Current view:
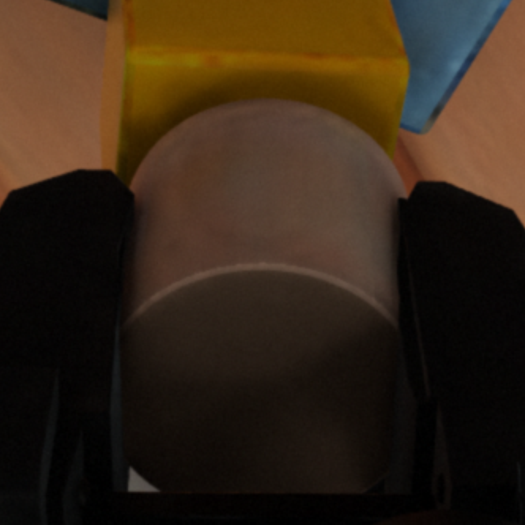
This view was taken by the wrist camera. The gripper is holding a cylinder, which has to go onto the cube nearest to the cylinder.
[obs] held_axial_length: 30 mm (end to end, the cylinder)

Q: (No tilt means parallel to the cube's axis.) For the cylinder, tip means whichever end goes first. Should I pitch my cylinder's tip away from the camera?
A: No.
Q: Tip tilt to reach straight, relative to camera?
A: 4.9° toward the camera.
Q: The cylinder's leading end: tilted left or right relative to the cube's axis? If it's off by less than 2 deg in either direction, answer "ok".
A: right
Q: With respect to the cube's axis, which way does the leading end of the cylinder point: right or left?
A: right
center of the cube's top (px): [256, 172]
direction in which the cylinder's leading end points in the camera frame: [-0.01, -0.55, 0.84]
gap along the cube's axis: 8.1 mm
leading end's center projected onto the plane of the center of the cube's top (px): [259, 173]
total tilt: 7.7 deg
